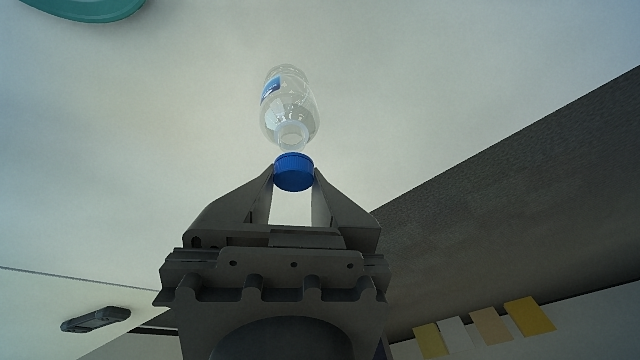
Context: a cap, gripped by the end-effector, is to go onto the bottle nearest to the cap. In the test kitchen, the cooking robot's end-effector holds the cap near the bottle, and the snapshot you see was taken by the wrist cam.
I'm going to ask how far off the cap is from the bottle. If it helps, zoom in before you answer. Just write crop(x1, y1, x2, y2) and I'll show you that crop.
crop(250, 100, 350, 200)
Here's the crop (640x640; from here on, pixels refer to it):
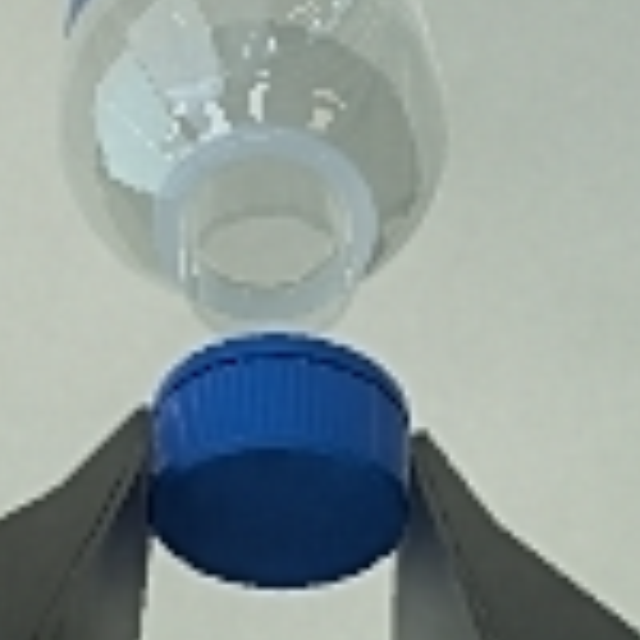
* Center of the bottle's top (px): (270, 280)
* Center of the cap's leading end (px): (282, 419)
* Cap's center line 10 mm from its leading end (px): (280, 487)
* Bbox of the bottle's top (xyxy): [181, 203, 358, 350]
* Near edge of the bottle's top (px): (263, 202)
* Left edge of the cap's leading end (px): (153, 420)
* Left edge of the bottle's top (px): (181, 286)
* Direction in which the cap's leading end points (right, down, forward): [-0.05, -0.82, 0.58]
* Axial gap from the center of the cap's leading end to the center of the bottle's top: 32 mm
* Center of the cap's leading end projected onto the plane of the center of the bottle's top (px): (269, 266)

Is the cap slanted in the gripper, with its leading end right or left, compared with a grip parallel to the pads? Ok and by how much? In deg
2 degrees left

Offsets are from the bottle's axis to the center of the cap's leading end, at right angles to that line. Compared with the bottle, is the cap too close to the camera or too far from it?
Too close

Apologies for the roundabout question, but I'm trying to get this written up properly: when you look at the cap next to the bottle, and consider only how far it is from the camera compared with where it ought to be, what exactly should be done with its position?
Move it farther from the camera

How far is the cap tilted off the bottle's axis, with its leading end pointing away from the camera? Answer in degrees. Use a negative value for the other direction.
-10

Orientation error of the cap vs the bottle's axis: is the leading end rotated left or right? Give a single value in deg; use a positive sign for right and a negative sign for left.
5

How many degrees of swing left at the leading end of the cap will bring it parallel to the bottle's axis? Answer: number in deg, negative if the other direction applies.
5
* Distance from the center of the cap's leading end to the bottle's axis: 2 mm
